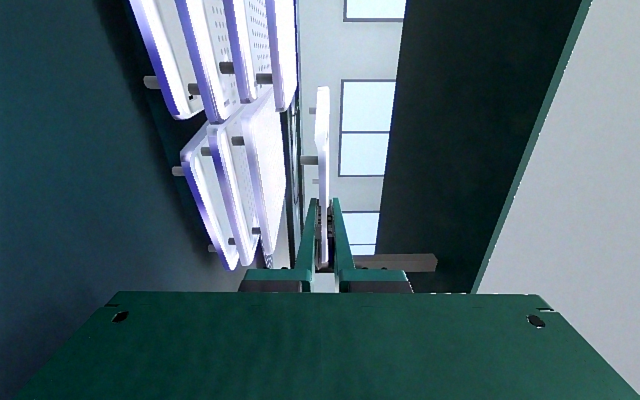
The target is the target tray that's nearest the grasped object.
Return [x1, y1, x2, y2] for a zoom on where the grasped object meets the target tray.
[100, 10, 430, 340]
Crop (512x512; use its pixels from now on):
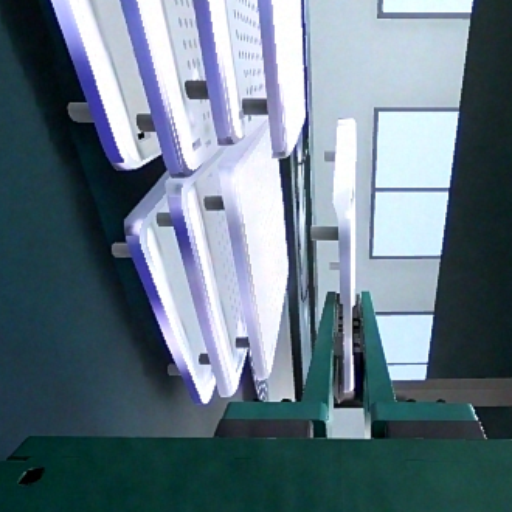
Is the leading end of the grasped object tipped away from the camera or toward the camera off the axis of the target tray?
Away
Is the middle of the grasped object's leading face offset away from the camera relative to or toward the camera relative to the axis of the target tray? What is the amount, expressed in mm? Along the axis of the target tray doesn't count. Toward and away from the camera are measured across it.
Unclear from this view: probably between 27.0 mm toward and 3.0 mm toward. A closer look or another angle would help.
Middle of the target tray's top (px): [272, 241]
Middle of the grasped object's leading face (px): [323, 254]
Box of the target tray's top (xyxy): [234, 116, 289, 388]
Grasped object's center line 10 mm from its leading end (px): [340, 254]
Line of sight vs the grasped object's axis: 85°
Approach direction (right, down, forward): [-1.00, 0.01, -0.02]
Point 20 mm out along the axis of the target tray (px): [306, 241]
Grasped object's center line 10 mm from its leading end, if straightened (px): [340, 253]
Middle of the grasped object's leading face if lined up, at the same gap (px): [323, 241]
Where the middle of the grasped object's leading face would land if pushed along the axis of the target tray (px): [270, 254]
